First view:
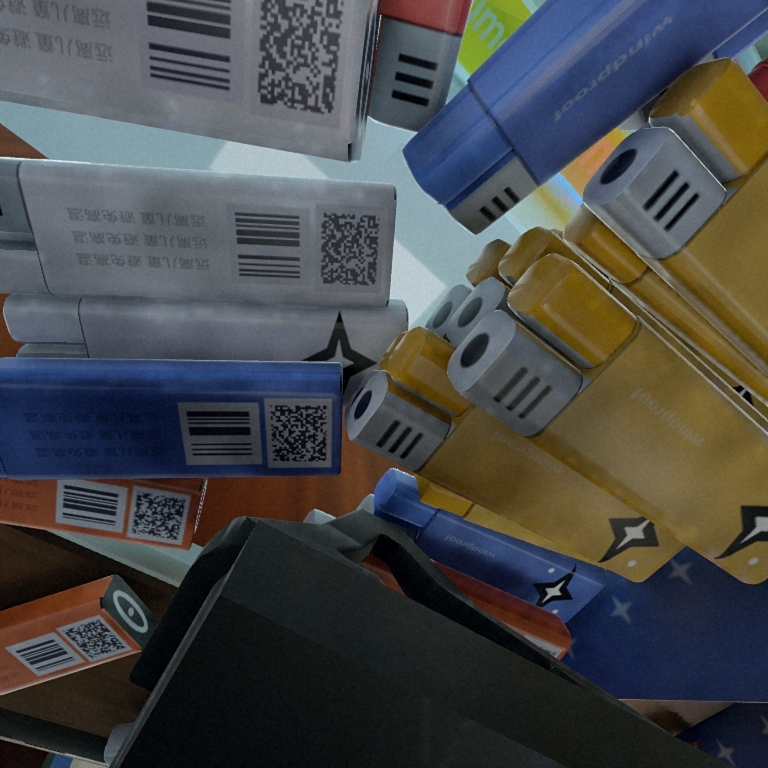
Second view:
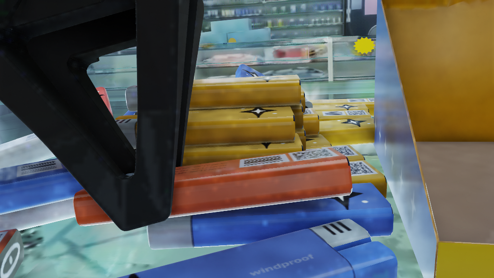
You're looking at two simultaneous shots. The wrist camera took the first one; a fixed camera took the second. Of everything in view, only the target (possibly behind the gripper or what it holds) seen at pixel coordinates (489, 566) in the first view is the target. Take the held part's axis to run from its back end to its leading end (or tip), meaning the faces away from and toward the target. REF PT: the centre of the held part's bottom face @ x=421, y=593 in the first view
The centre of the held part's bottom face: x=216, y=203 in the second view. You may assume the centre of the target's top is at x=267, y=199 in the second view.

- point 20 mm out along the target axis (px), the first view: x=513, y=628
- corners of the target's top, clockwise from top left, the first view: x=394, y=488, x=612, y=582, x=563, y=627, x=349, y=548
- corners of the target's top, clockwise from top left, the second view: x=159, y=192, x=371, y=180, x=394, y=206, x=144, y=220
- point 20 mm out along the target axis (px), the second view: x=264, y=145
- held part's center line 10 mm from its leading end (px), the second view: x=212, y=173
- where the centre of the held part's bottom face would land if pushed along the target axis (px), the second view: x=218, y=218
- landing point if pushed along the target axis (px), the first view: x=418, y=578

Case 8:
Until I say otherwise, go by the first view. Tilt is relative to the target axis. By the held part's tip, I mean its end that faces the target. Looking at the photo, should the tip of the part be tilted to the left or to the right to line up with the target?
To the right.

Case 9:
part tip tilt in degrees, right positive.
-4

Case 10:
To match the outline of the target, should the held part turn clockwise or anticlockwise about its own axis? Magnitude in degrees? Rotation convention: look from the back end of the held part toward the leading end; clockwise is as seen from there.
0°

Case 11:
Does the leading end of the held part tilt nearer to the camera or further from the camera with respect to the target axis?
further

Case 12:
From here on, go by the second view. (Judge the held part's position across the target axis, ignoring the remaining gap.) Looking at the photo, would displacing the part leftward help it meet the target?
No

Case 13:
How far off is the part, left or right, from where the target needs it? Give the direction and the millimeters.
17.2 mm left
